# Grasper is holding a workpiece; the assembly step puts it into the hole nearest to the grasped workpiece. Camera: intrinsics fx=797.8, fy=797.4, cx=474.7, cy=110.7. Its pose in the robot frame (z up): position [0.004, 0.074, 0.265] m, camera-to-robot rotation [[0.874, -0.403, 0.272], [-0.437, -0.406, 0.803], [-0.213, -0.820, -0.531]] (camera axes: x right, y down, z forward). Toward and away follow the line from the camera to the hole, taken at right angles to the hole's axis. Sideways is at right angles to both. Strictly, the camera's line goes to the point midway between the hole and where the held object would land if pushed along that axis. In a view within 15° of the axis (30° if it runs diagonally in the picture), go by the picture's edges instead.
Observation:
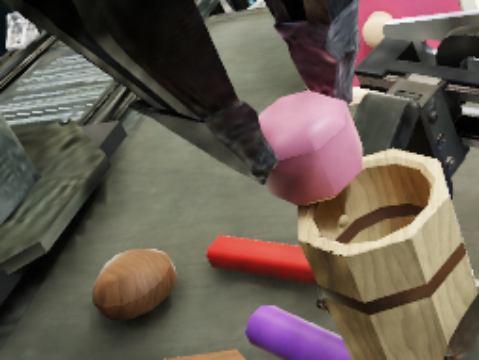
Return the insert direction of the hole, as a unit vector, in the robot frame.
[0.00, 0.00, -1.00]
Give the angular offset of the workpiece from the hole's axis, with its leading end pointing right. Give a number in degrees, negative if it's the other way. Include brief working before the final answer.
Leading end at (321, 180)
20 mm back along its center line: (298, 126)
If it were straight, that would be at (299, 123)
The difference has a component of 1.6 px left
At about 3.73 px/mm, that's 1.6 / 3.73 = 0.4 mm
Its rear end leans asin(0.4 / 20) = 1° that way, so its leading end points right
Answer: +1
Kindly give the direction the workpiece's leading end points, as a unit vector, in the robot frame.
[0.03, 0.07, -1.00]
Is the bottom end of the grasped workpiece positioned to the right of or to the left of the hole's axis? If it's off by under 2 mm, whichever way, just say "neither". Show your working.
Leading end at (321, 180), hole at (371, 198)
Gap along the axis ≈ 2.0 mm
Pushed straight in, it lands at (324, 185)
Its miss has a component of 39.4 px left
Scale that way ≈ 3.59 px/mm
Offset = 39.4 / 3.59 = 11.0 mm
Answer: Left
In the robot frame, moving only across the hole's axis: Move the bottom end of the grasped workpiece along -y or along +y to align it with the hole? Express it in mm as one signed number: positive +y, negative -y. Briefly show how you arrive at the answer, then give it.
Move right ≈ 11.0 mm, along [0.99, -0.11, 0.00]
Move to the far side ≈ -14.8 mm, along [0.11, 0.99, 0.00]
y: 11.0 × -0.11 + -14.8 × 0.99 = -15.9 mm
Answer: -15.9
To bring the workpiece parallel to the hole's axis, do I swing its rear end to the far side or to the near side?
Far side
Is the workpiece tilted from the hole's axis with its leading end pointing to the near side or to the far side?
Far side
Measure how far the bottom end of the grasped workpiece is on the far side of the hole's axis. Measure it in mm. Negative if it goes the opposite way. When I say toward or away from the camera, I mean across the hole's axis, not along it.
+14.8
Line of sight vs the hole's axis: 54°
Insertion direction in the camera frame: [0.21, 0.82, 0.53]
